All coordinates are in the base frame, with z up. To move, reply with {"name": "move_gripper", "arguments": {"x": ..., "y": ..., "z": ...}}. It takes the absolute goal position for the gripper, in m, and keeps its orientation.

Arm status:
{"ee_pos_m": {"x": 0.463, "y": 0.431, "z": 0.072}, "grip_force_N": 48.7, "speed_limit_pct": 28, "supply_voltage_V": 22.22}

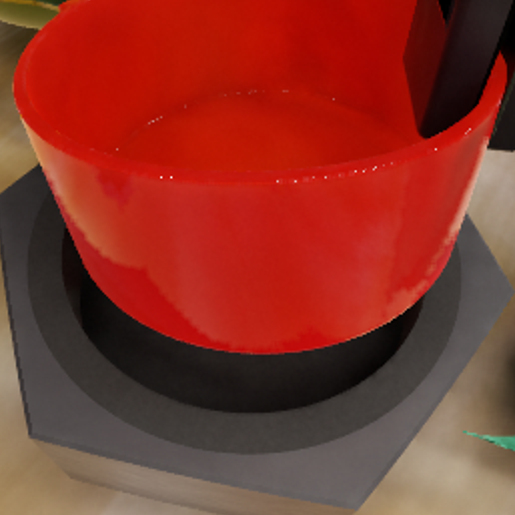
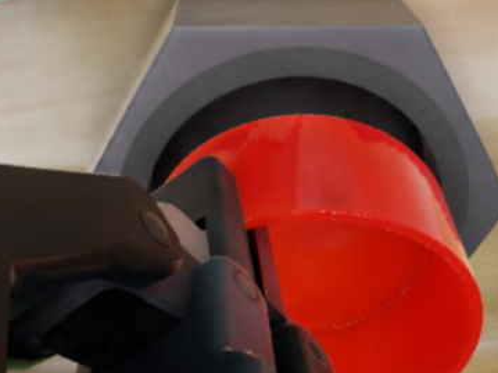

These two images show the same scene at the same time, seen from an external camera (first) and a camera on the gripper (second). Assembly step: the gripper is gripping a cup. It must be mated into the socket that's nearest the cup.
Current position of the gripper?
{"x": 0.463, "y": 0.431, "z": 0.072}
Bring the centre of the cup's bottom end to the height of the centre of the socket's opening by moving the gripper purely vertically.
{"name": "move_gripper", "arguments": {"x": 0.463, "y": 0.431, "z": 0.058}}
